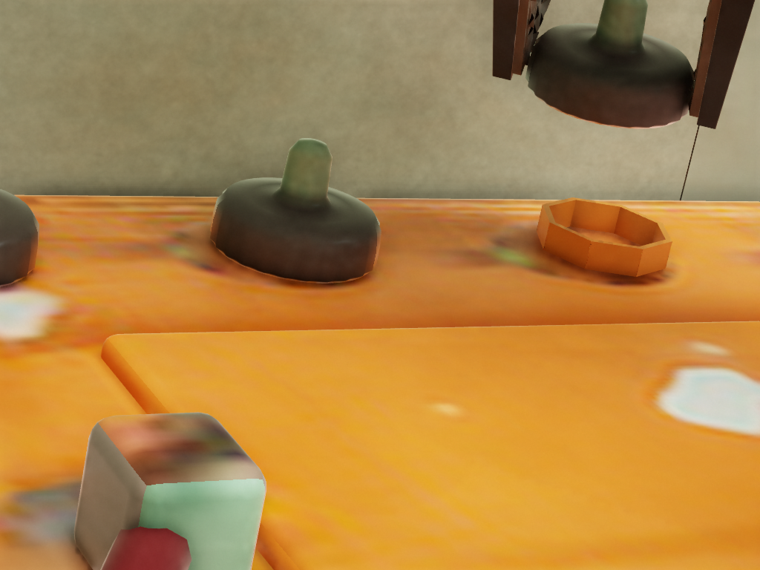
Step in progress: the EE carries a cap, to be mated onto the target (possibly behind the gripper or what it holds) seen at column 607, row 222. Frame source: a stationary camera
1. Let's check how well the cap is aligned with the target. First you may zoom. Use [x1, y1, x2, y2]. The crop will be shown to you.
[380, 0, 760, 380]
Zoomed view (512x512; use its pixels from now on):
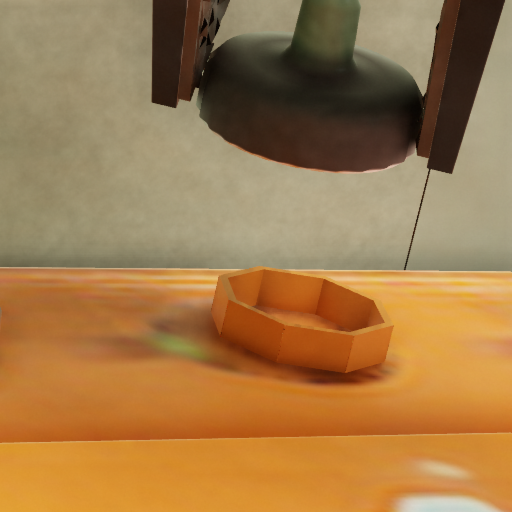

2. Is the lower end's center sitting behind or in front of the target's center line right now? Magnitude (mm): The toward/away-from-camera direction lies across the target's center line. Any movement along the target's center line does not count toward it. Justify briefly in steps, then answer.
Lower end at x=305, y=129, target at x=305, y=300
Gap along the axis ≈ 32.4 mm
Pushed straight on, it lands at x=261, y=316
Its miss has a component of 26.1 px toward the viewer
Scale that way ≈ 1.92 px/mm
Offset = 26.1 / 1.92 = 13.6 mm
Answer: 13.6 mm in front

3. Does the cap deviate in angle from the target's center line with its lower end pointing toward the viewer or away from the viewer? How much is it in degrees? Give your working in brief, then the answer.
If it were straight, the cap would be seen about 75° from end-on
It's seen about 69° from end-on
Its tail end leans 75 - 69 = 6° toward the viewer, so its lower end points away from the viewer
Answer: 6° away

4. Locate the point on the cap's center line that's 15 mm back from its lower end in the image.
x=323, y=42

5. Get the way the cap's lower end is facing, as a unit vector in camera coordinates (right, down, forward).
[-0.15, 0.88, 0.45]

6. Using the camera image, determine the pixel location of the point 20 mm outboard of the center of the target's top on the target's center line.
x=332, y=188

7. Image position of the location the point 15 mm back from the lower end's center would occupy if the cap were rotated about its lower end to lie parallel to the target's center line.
x=326, y=40

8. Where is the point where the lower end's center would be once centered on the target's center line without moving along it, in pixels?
x=349, y=117
